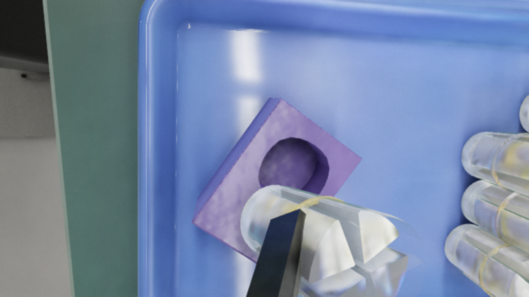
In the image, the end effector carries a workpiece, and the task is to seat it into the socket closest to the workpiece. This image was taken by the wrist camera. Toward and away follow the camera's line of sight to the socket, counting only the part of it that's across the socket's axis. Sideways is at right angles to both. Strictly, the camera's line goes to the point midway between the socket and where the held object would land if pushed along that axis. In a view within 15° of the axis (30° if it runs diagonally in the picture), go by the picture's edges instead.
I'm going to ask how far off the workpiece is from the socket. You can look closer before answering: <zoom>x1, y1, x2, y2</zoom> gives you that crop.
<zoom>160, 37, 420, 297</zoom>
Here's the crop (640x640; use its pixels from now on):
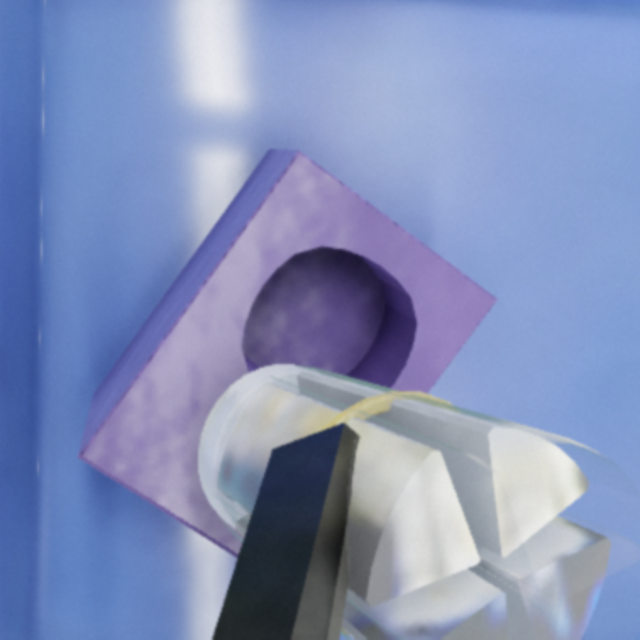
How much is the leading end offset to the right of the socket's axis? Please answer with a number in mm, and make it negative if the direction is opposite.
-23.9
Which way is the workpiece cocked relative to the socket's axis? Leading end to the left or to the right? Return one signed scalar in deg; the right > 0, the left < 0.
-19
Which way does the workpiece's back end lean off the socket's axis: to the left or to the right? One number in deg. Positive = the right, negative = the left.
19
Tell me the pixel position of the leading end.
[274, 447]
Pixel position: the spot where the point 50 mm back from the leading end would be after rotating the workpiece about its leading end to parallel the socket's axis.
[317, 558]
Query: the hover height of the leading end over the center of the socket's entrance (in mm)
21.8 mm
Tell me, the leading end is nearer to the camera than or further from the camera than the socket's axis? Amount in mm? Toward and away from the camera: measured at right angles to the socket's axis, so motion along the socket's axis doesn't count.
further, 8.2 mm
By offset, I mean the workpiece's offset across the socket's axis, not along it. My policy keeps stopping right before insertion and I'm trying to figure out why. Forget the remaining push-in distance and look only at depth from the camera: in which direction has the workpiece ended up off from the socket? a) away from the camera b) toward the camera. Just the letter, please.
a
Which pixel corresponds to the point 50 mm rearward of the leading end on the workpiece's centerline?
[419, 527]
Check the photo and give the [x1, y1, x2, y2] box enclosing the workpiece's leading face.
[195, 363, 346, 530]
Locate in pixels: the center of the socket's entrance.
[330, 334]
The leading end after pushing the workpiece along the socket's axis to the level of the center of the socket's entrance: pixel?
[261, 415]
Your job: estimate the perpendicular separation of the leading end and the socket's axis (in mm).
25.3 mm
